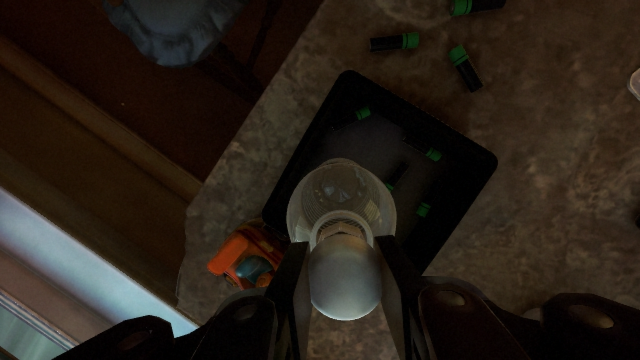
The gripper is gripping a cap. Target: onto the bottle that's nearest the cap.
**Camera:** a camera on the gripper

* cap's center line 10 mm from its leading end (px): (344, 283)
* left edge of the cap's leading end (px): (306, 270)
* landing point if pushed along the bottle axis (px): (342, 261)
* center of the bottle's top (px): (341, 253)
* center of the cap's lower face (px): (343, 269)
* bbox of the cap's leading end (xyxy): [306, 234, 379, 303]
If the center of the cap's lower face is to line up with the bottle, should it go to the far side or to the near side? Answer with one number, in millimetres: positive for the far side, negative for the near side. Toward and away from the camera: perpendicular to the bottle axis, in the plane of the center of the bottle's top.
-3
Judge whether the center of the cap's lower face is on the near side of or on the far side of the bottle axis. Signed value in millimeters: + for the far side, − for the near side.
3
